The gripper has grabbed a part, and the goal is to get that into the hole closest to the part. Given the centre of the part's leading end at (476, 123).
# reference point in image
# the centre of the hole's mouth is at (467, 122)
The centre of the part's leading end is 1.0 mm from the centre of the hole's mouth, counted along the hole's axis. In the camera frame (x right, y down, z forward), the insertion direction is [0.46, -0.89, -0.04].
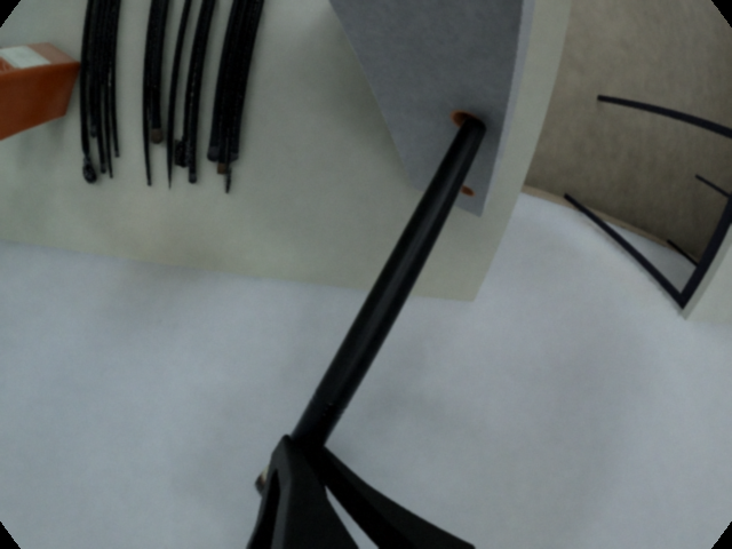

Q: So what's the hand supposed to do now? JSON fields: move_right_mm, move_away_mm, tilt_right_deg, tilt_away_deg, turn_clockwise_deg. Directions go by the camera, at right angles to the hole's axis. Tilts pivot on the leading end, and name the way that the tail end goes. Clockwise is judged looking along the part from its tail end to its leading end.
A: {"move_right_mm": -3.3, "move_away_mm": 3.5, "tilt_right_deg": 1, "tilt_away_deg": 0, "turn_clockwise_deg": 0}

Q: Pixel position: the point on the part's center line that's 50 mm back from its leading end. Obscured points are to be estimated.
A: (417, 241)

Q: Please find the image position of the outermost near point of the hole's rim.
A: (470, 114)

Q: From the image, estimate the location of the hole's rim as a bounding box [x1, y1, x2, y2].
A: [452, 112, 481, 131]

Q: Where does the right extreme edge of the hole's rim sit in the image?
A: (481, 129)

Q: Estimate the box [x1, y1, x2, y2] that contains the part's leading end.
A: [464, 115, 487, 131]

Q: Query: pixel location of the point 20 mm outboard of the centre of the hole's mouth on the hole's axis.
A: (447, 163)

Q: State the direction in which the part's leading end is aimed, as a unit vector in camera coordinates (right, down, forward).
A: [0.47, -0.88, -0.05]

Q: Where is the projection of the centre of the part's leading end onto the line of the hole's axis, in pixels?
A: (466, 124)

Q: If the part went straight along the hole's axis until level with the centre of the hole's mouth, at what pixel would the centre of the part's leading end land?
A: (477, 121)

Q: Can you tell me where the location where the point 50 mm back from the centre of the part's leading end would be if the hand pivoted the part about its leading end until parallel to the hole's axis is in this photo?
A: (419, 241)
